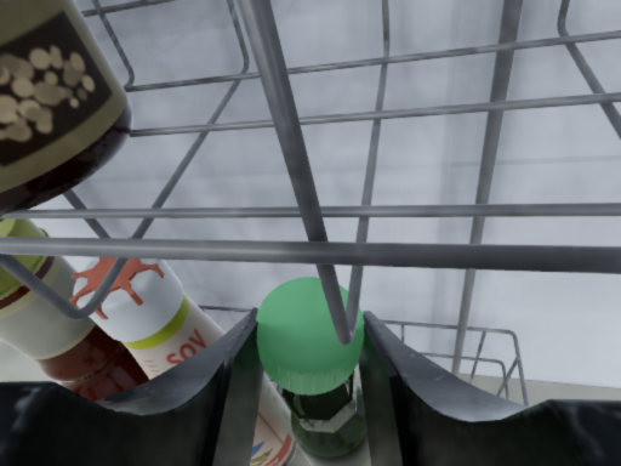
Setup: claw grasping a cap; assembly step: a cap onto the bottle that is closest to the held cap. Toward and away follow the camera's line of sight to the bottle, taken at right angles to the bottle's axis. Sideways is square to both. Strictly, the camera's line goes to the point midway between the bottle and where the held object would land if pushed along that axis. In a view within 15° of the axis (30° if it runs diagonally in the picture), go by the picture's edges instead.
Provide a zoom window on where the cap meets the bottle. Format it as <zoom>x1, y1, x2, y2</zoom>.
<zoom>220, 260, 390, 430</zoom>
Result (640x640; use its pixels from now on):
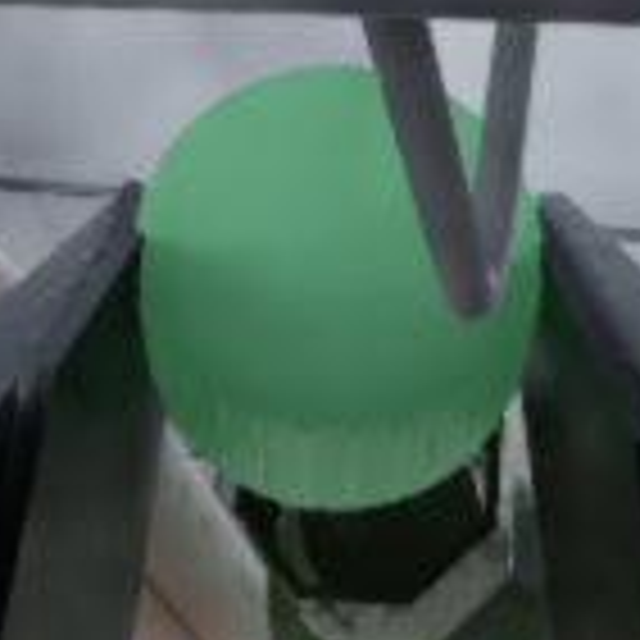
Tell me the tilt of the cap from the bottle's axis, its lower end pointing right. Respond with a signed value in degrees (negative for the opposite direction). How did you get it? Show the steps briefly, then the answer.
Lower end at (336, 319)
10 mm back along its center line: (337, 266)
If it were straight, that would be at (315, 266)
The difference has a component of 19.9 px right
At about 10.98 px/mm, that's 19.9 / 10.98 = 1.8 mm
Its top leans asin(1.8 / 10) = 10° that way, so its lower end points left
Answer: -10
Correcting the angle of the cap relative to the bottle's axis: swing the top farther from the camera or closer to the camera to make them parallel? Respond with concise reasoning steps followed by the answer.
Lower end at (336, 319)
10 mm back along its center line: (337, 266)
If it were straight, that would be at (315, 266)
The difference has a component of 7.4 px closer to the camera
At about 9.55 px/mm, that's 7.4 / 9.55 = 0.8 mm
Its top leans asin(0.8 / 10) = 5° that way, so its lower end points farther from the camera
Answer: farther
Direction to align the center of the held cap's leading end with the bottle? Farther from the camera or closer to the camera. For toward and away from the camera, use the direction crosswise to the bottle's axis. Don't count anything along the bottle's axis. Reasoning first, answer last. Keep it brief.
Lower end at (336, 319), bottle at (370, 461)
Gap along the axis ≈ 28.3 mm
Pushed straight on, it lands at (386, 443)
Its miss has a component of 9.9 px farther from the camera
Scale that way ≈ 8.79 px/mm
Offset = 9.9 / 8.79 = 1.1 mm
Answer: closer
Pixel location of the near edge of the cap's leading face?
(410, 501)
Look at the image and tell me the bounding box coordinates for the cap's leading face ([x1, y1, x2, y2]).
[146, 158, 527, 513]
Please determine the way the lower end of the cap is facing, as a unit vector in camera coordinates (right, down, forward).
[-0.01, 0.70, 0.72]
